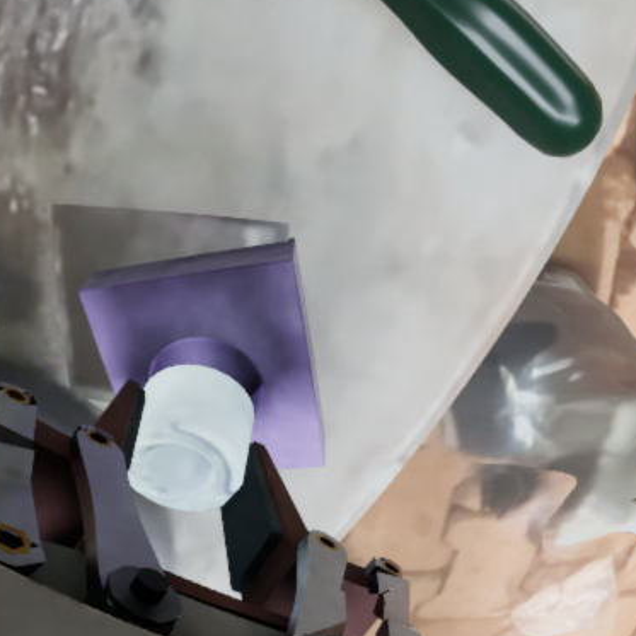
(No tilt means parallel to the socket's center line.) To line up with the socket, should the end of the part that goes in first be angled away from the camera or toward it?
away
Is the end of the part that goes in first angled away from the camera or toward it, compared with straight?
toward
